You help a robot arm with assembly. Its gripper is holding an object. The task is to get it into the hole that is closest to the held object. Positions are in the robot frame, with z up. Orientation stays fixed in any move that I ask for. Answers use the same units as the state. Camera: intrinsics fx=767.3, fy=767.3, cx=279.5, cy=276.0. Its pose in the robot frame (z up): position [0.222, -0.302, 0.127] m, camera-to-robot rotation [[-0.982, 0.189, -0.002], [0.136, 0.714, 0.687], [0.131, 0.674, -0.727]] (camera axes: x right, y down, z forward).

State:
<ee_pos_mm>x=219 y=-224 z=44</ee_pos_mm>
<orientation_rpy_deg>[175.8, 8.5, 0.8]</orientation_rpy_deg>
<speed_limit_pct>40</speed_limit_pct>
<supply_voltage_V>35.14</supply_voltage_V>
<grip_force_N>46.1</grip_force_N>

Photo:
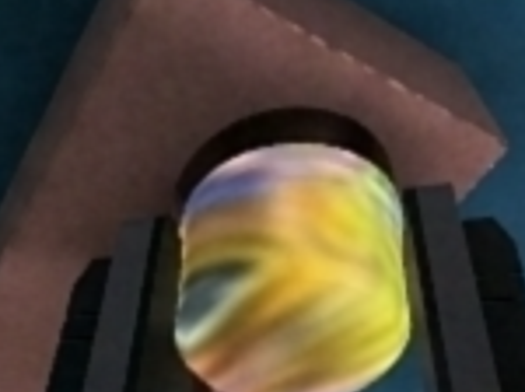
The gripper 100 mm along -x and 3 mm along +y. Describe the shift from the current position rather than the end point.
x=-100 y=3 z=0
